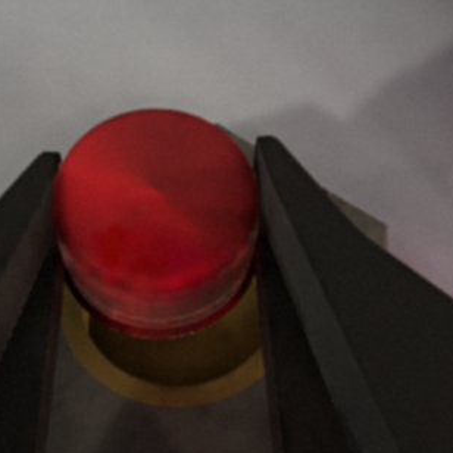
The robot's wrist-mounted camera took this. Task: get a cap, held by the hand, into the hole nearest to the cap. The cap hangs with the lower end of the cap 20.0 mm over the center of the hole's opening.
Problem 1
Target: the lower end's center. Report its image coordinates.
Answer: [158, 245]
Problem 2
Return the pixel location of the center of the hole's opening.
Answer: [178, 297]
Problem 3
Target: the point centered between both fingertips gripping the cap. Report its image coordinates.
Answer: [157, 173]
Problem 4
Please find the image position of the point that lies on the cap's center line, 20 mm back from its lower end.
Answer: [156, 194]
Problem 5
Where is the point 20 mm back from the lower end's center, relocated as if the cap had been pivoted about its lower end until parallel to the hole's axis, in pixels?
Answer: [154, 176]
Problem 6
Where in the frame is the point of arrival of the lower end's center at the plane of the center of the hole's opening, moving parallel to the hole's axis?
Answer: [161, 298]
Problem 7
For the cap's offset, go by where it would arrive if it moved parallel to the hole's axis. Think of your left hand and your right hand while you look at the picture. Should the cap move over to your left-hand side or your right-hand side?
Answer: It should move over to the right-hand side.
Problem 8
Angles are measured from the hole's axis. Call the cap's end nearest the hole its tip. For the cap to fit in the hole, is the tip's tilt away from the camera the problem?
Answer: Yes
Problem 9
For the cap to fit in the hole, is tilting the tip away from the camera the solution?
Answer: No
